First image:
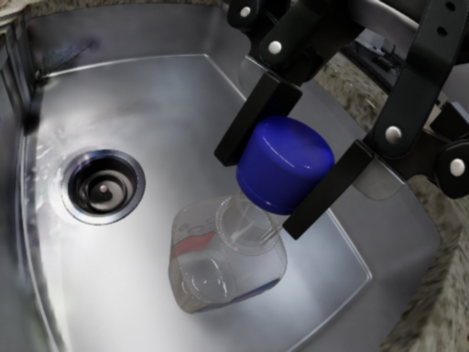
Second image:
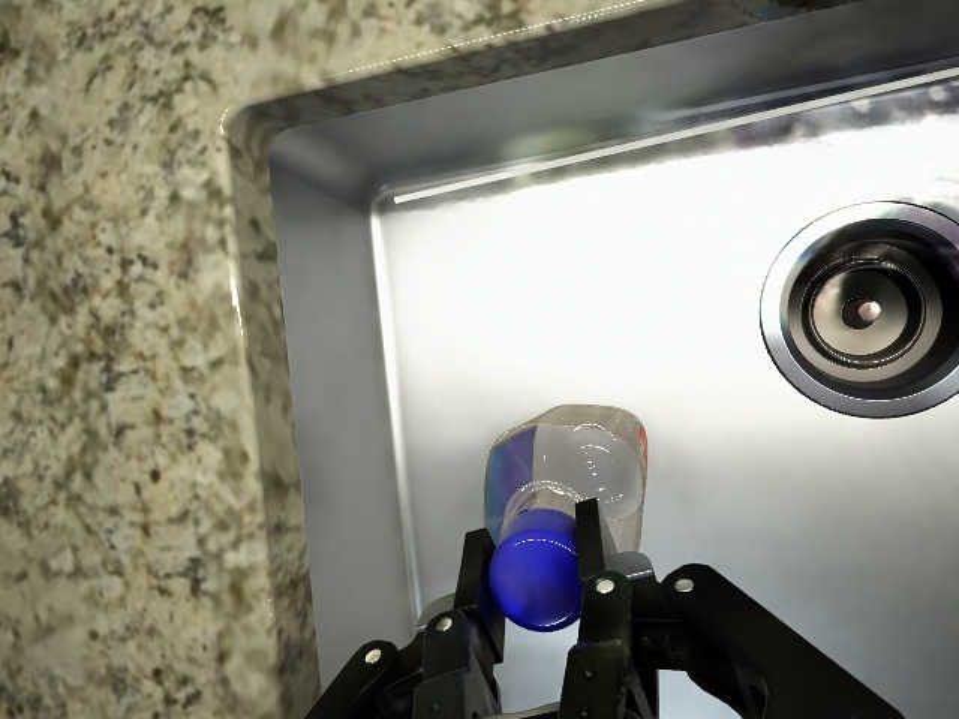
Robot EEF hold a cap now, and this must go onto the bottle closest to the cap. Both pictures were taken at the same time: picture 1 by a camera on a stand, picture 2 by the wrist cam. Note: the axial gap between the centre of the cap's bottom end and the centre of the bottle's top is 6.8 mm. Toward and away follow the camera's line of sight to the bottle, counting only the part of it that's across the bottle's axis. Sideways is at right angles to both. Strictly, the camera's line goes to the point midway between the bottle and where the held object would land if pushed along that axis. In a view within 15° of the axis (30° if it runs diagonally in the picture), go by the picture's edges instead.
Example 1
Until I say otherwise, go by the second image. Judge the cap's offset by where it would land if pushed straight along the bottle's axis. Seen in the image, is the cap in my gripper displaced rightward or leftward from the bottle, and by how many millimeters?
Rightward, 5 mm

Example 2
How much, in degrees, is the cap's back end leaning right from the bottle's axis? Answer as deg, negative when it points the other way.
6

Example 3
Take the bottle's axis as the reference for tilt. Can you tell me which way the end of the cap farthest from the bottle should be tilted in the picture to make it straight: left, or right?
Left
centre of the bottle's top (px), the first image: (265, 200)
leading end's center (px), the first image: (273, 181)
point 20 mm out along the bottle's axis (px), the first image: (287, 170)
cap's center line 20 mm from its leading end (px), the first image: (297, 144)
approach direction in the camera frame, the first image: [-0.27, 0.58, 0.77]
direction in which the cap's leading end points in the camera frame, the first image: [-0.30, 0.65, 0.69]
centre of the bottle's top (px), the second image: (537, 540)
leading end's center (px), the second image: (546, 556)
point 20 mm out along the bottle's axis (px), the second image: (525, 558)
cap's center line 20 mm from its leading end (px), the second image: (540, 581)
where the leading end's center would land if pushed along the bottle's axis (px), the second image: (549, 550)
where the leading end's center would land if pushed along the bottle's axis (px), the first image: (267, 191)
